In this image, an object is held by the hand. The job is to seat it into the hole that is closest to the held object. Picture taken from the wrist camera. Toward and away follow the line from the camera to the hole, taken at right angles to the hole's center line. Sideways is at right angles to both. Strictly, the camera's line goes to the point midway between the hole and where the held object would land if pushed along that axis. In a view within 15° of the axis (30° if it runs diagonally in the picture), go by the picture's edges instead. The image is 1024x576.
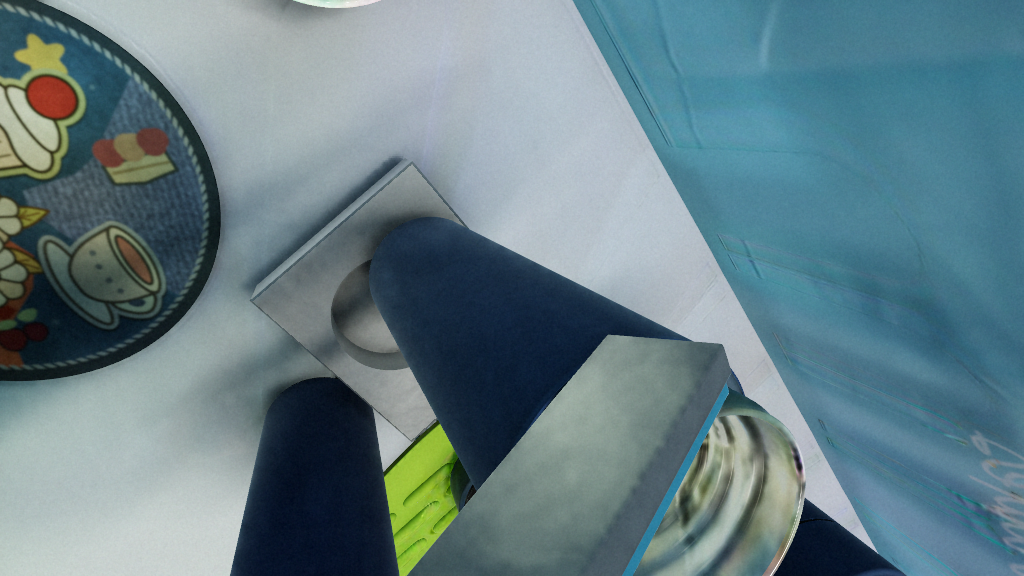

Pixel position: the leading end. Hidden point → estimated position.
(429, 275)

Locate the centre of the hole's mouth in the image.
(394, 314)

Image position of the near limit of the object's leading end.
(403, 222)

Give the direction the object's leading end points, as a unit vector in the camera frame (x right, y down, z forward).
[-0.38, -0.25, 0.89]

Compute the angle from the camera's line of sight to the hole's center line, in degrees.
19.3

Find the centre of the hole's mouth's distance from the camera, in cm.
30.1 cm

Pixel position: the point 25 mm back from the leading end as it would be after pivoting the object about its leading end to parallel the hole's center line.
(437, 287)

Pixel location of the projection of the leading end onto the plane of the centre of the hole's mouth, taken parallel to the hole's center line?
(426, 272)

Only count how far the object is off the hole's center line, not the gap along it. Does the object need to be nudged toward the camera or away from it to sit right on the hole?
Away from it

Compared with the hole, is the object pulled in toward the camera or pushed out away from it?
Pulled in

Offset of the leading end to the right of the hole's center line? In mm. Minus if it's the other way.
25.7

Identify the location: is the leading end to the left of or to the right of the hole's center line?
Right

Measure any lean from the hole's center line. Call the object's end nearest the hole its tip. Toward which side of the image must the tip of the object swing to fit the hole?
Right

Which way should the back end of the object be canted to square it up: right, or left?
It should be canted left.
